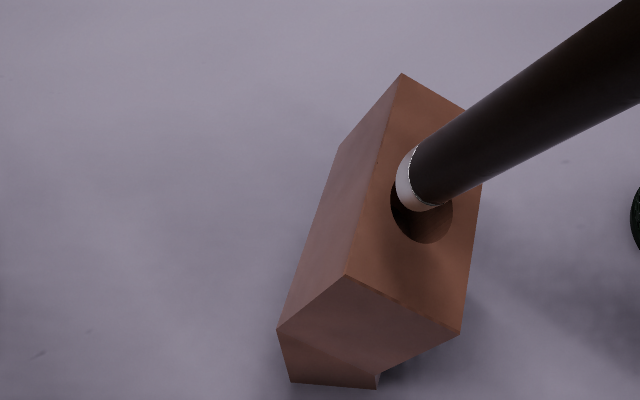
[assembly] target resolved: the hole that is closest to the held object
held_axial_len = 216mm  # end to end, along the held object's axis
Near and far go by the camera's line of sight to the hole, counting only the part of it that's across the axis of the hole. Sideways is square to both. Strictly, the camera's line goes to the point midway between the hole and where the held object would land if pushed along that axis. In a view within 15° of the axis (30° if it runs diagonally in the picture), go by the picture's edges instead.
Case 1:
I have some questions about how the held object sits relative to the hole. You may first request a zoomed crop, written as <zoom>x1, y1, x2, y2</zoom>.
<zoom>210, 0, 580, 370</zoom>
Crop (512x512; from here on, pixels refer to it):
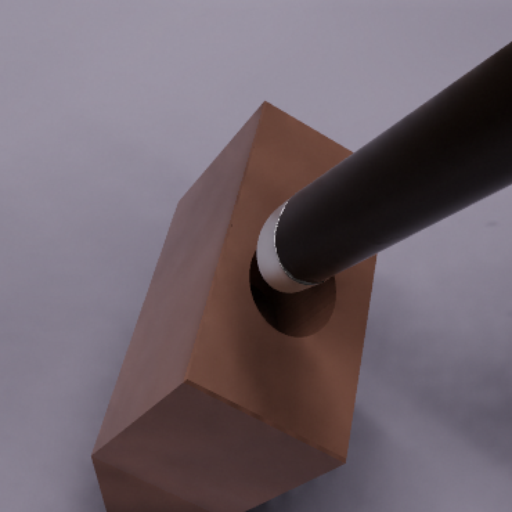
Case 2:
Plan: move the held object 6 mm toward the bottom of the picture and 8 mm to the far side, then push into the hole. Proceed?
No. Tilt the held object's rear end 6° toward the top of the picture and 11° to the far side, pivoting on its leading end. Then make that move, and slide it straight in.
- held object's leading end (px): (287,251)
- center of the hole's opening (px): (293,283)
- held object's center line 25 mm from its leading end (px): (363,204)
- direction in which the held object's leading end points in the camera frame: [-0.36, 0.28, 0.89]
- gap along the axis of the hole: 12 mm
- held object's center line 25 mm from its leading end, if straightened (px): (369,178)
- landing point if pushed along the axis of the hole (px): (254,279)
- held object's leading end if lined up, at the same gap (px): (327,255)
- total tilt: 13°
